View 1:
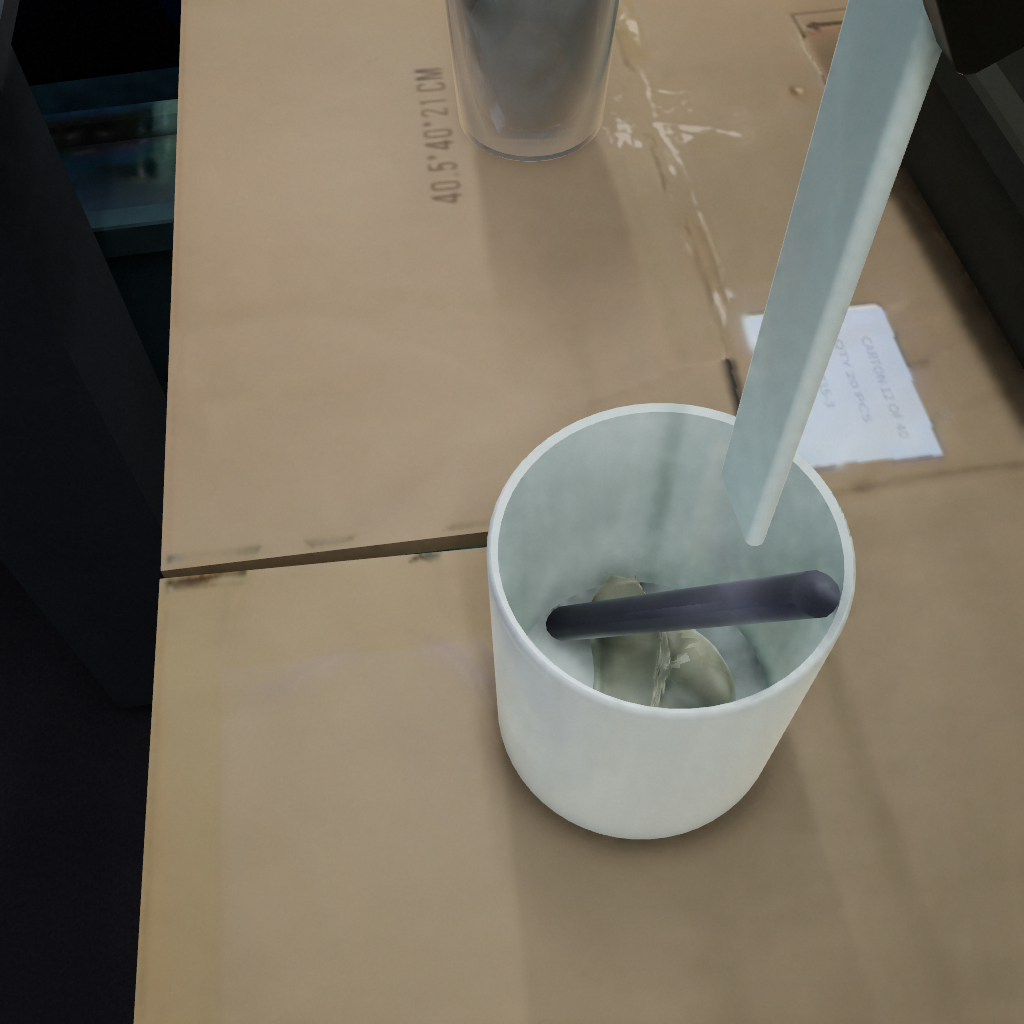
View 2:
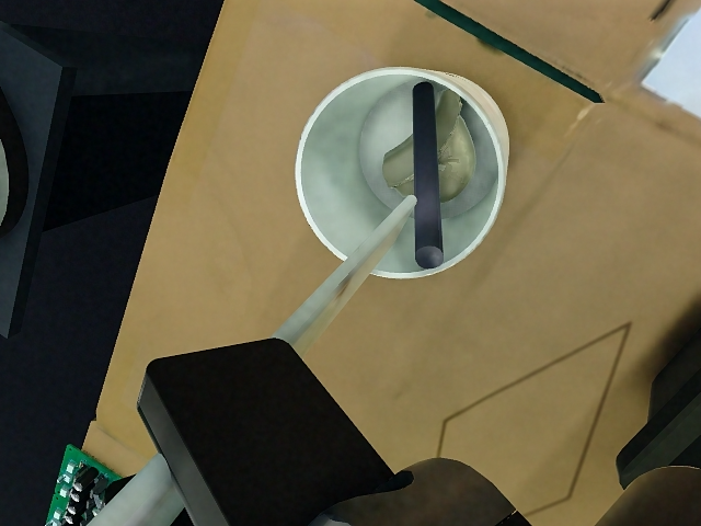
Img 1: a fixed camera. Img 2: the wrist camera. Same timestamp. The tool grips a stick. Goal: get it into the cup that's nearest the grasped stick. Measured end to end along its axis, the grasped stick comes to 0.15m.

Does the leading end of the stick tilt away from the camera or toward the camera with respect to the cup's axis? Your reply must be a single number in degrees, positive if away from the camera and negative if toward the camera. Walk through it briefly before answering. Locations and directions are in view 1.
Leading end at (741, 506)
50 mm back along its center line: (791, 344)
If it were straight, that would be at (792, 341)
The difference has a component of 2.8 px toward the camera
At about 4.41 px/mm, that's 2.8 / 4.41 = 0.6 mm
Its back end leans asin(0.6 / 50) = 1° that way, so its leading end points away from the camera
So: 1
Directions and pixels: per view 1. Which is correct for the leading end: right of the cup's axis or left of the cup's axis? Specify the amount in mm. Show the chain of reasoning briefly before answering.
Leading end at (741, 506), cup at (669, 544)
Gap along the axis ≈ 21.2 mm
Pushed straight in, it lands at (725, 559)
Its miss has a component of 58.2 px right
Scale that way ≈ 4.54 px/mm
Offset = 58.2 / 4.54 = 12.8 mm
So: right, 12.8 mm
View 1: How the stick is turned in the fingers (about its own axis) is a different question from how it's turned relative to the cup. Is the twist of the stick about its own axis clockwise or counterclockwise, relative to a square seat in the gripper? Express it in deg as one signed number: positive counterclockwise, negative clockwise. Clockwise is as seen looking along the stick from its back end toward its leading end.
-2
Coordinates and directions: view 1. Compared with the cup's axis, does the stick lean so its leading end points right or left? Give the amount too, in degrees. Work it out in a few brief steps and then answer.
Leading end at (741, 506)
50 mm back along its center line: (791, 344)
If it were straight, that would be at (792, 341)
The difference has a component of 0.7 px left
At about 6.12 px/mm, that's 0.7 / 6.12 = 0.1 mm
Its back end leans asin(0.1 / 50) = 0° that way
So: 0°
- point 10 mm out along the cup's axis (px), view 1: (674, 520)
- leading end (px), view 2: (400, 220)
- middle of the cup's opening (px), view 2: (393, 179)
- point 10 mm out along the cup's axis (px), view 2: (387, 184)
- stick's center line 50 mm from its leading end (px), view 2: (357, 268)
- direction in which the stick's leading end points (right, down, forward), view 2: [0.31, -0.33, 0.89]
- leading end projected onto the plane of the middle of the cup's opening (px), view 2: (411, 206)
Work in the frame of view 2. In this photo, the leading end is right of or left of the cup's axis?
right
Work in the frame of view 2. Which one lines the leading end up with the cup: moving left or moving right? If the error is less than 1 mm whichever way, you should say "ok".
left
